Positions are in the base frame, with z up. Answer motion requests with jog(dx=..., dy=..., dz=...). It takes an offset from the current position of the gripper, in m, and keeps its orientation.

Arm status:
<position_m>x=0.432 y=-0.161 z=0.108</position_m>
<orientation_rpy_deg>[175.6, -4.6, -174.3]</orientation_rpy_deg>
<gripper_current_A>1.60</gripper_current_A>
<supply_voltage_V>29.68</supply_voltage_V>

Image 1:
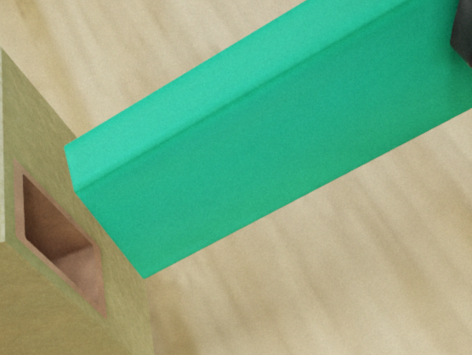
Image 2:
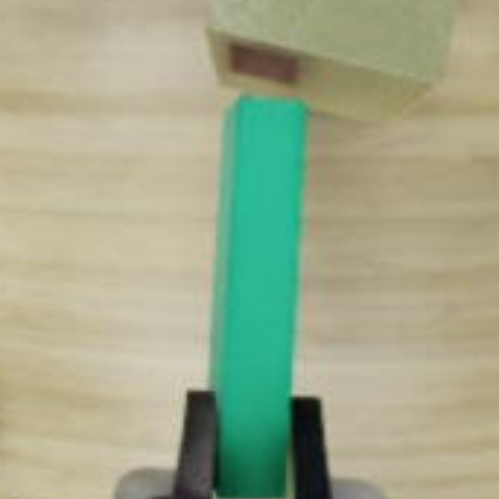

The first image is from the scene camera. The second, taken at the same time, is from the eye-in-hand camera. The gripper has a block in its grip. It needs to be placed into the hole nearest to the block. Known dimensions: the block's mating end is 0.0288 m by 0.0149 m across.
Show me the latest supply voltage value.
29.68 V
